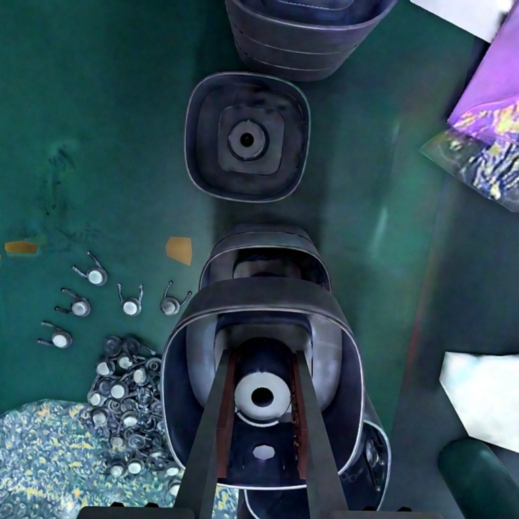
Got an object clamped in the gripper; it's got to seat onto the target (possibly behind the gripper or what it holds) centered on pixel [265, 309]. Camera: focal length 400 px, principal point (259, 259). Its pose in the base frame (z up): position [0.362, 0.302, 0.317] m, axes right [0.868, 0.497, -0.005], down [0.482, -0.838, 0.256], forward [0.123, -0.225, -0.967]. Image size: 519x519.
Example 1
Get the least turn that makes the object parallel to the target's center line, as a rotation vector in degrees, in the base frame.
[0, 1, 0]
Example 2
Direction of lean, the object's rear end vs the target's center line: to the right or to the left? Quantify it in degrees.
left, 1.2°
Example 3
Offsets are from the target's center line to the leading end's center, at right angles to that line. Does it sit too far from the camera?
Yes.
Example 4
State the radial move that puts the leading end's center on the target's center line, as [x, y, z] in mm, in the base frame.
[-1.1, 4.4, 0.0]
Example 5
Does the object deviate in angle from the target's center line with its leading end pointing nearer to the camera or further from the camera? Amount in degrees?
further, 0.6°
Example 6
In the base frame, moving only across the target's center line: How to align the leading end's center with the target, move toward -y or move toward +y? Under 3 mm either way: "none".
+y
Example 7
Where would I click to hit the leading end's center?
(263, 353)
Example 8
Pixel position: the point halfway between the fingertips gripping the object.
(263, 371)
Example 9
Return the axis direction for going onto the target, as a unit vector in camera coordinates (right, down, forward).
[0.01, -0.26, 0.97]
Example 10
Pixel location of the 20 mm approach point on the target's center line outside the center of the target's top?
(265, 322)
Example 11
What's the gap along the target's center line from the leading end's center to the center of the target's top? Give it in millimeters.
49 mm
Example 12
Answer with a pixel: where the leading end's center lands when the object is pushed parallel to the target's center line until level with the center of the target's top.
(263, 315)
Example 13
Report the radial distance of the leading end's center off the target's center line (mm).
5 mm
